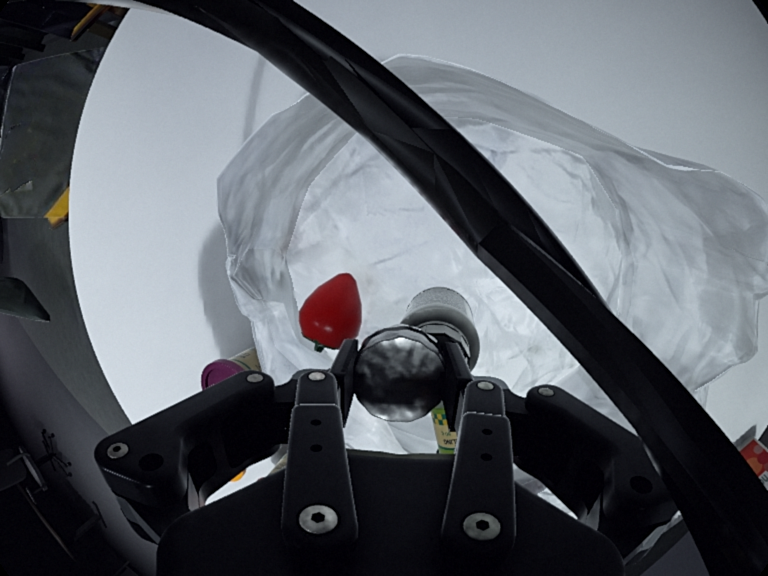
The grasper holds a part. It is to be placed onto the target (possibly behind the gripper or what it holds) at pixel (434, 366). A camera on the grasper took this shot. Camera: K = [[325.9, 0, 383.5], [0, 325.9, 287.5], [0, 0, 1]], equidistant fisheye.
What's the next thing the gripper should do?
Swing the part's rear end 7° to the left and 3° away from the viewer, pivoting on its leading end. Move the part 14.9 mm to the right. Then slide it straight on.
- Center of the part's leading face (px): [399, 367]
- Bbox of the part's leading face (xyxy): [354, 323, 445, 407]
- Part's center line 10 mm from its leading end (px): [399, 377]
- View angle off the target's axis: 24°
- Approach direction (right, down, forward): [0.19, -0.18, 0.97]
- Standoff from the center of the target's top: 9.6 mm
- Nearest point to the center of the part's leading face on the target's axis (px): [433, 375]
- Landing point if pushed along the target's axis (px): [402, 359]
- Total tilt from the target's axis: 7°
